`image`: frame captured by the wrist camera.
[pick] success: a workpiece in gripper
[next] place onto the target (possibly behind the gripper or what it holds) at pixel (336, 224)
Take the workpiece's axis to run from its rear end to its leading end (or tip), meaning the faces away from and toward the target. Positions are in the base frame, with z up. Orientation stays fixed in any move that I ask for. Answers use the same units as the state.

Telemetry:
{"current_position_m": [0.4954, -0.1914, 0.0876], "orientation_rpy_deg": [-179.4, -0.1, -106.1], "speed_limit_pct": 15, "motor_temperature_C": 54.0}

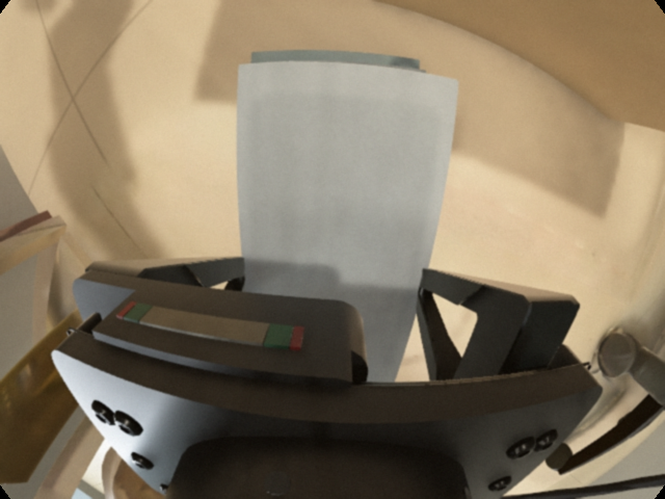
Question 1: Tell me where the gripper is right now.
[0.4954, -0.1914, 0.0876]

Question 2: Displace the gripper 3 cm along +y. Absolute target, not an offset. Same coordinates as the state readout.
[0.4954, -0.1614, 0.0876]
